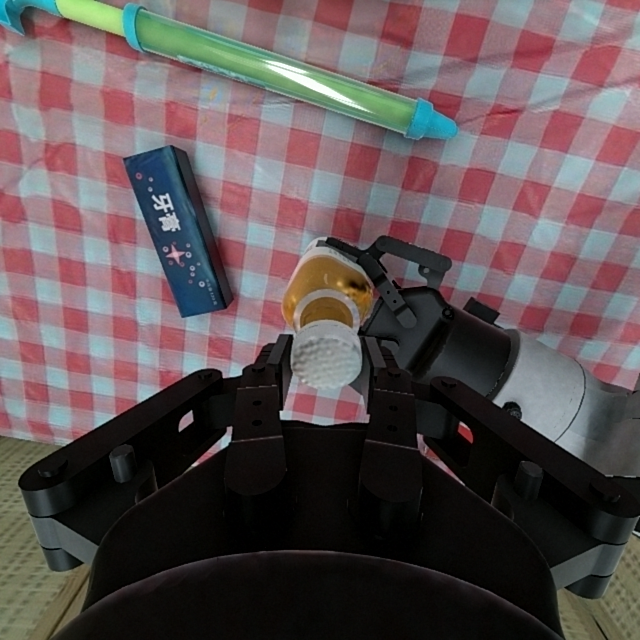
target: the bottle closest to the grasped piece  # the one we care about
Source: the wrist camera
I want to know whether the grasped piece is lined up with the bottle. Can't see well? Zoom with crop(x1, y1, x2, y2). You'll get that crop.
crop(260, 260, 380, 380)
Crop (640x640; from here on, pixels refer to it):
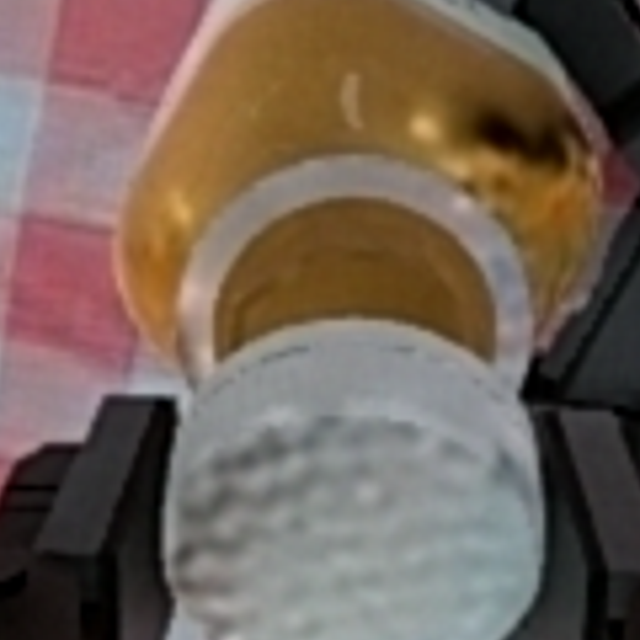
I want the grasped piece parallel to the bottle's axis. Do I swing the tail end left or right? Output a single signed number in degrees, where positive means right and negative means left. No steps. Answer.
1
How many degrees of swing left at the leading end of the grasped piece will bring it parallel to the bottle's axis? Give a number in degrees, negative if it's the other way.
1
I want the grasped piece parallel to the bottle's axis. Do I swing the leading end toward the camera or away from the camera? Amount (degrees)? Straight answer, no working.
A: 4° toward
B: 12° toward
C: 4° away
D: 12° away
D
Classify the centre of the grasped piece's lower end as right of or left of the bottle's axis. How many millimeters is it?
0 mm
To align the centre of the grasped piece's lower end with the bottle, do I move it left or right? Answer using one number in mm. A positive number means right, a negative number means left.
0
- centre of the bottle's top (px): [353, 368]
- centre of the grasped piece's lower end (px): [354, 470]
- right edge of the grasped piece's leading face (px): [537, 474]
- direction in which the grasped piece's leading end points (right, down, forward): [0.04, -0.55, 0.84]
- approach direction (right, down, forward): [0.02, -0.37, 0.93]
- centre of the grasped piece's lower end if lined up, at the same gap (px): [352, 467]
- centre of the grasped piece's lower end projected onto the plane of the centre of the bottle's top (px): [355, 370]
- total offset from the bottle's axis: 0 mm
